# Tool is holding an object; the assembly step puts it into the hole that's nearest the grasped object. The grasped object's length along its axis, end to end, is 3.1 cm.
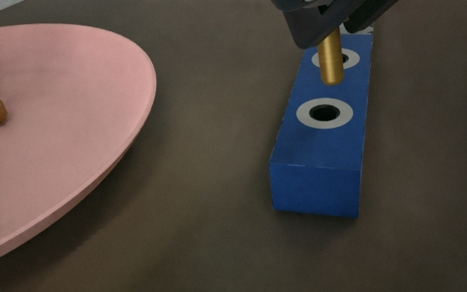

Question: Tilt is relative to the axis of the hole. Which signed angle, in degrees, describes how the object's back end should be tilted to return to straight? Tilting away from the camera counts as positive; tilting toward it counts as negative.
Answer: -11°

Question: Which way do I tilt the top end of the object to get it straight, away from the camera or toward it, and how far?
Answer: Toward the camera, 11 degrees

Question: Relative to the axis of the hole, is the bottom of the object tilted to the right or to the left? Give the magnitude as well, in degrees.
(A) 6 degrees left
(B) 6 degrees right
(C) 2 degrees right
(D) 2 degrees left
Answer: B

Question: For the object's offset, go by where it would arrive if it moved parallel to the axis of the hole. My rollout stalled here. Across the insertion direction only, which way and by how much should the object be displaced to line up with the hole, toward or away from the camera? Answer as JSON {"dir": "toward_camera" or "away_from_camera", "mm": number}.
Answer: {"dir": "away_from_camera", "mm": 4.1}

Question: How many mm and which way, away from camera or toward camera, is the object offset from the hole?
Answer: 4.1 mm toward the camera.
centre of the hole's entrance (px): (324, 112)
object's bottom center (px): (333, 82)
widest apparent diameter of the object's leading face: 22 px
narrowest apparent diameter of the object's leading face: 7 px
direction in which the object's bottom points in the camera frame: [0.19, 0.89, 0.42]
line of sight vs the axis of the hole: 57 degrees
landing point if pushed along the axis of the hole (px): (332, 118)
